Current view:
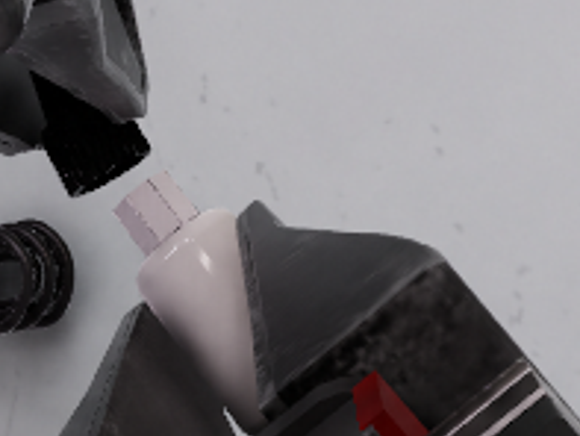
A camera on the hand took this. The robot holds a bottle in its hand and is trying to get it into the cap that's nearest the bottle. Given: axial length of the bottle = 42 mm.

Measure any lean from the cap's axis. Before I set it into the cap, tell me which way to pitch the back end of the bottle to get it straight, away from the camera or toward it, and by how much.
Away from the camera by 5°

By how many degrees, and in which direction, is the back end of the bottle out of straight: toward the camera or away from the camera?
5°, toward the camera

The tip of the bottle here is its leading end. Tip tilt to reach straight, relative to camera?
5° toward the camera.

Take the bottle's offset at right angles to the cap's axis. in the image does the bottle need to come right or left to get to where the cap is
left

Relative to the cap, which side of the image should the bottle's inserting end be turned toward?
Right
